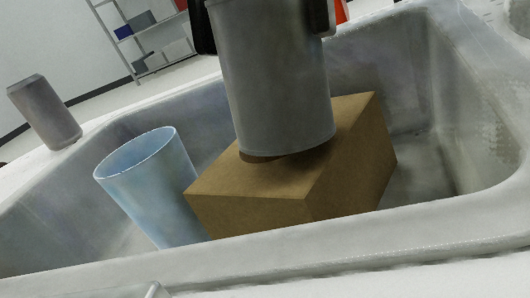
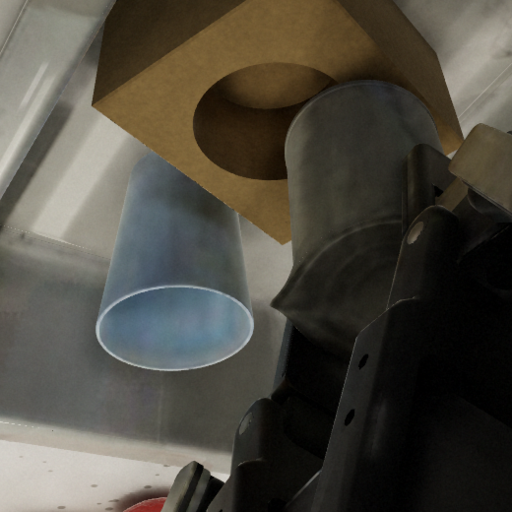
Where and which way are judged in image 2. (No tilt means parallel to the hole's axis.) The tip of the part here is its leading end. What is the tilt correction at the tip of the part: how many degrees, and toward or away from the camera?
14° toward the camera

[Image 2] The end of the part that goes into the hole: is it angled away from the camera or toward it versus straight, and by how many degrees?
Away from the camera, 14°

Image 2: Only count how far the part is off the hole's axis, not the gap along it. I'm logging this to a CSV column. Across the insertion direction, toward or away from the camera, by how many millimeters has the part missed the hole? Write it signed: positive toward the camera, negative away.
-4.7

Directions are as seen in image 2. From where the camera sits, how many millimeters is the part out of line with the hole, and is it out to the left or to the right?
23.4 mm, to the right
